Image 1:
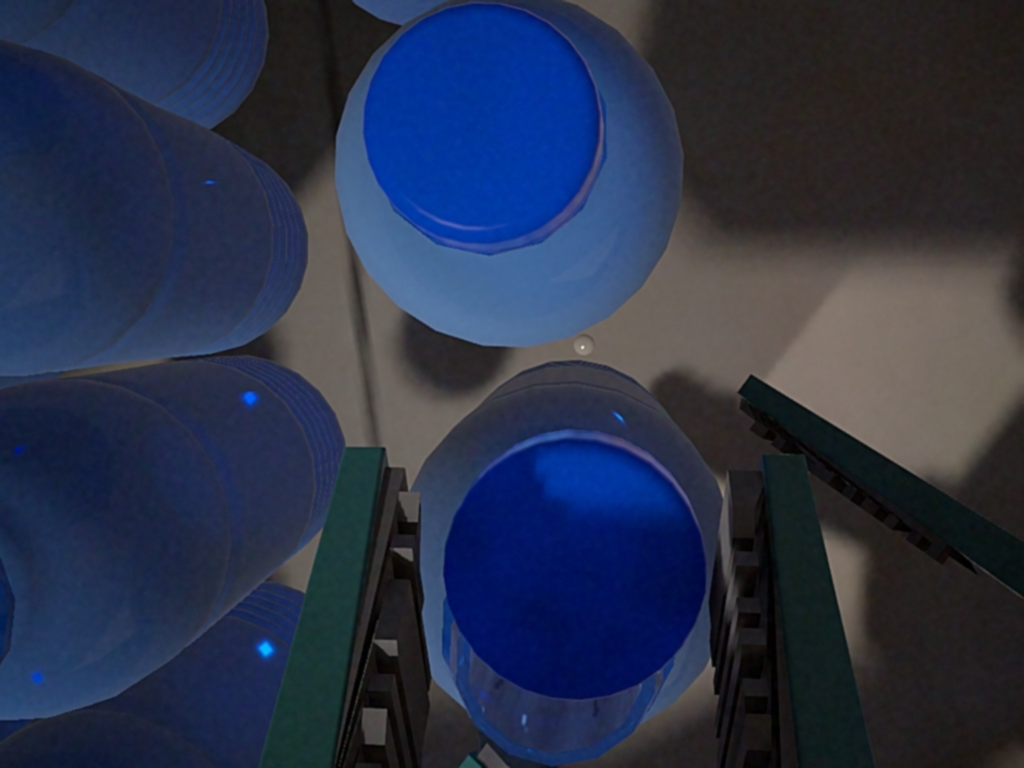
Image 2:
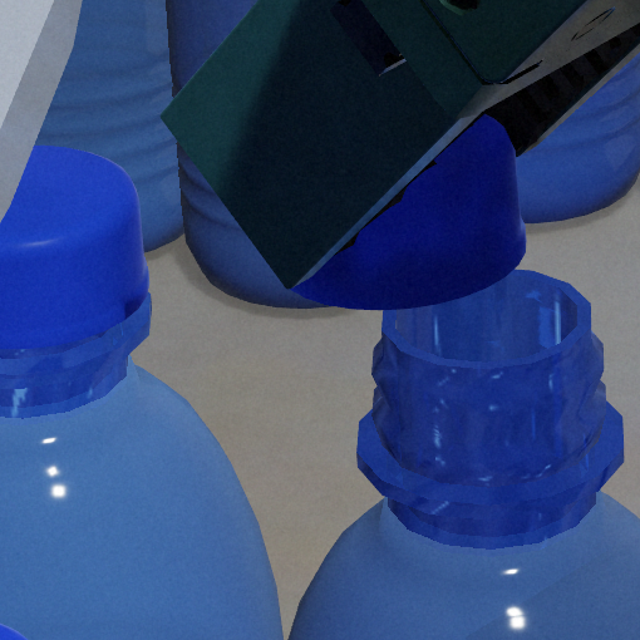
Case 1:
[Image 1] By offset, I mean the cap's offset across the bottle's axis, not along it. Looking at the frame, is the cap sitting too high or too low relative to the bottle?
Too high

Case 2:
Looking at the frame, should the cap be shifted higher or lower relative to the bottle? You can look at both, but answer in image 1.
Lower

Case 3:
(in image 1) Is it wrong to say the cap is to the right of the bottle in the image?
No

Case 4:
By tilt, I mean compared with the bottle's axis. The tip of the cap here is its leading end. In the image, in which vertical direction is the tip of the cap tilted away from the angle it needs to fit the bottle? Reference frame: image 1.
Down

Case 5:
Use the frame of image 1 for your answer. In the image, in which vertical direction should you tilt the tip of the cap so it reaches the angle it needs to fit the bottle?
Up

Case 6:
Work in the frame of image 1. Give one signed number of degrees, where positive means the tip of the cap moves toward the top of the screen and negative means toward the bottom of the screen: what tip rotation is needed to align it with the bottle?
4
